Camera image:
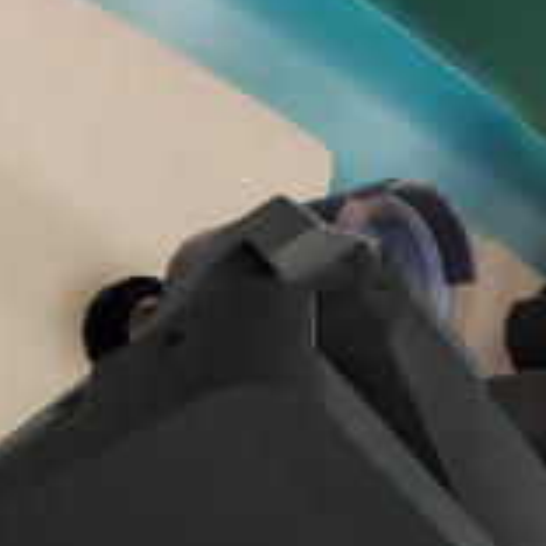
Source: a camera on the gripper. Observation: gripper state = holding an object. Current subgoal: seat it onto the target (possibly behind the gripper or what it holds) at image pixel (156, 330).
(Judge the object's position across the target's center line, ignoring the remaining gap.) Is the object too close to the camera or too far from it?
Too close

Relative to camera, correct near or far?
Far

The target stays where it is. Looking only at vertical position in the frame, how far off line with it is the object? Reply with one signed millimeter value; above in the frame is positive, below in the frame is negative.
+2.4 mm

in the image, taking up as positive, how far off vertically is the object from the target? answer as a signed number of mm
+2.4 mm

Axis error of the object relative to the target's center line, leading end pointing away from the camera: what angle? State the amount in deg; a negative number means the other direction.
-1

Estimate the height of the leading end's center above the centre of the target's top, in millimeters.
26.7 mm

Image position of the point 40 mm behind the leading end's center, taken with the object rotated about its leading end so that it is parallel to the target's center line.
[376, 274]

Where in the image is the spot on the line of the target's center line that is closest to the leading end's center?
[236, 316]

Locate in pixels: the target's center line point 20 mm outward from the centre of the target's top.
[214, 320]
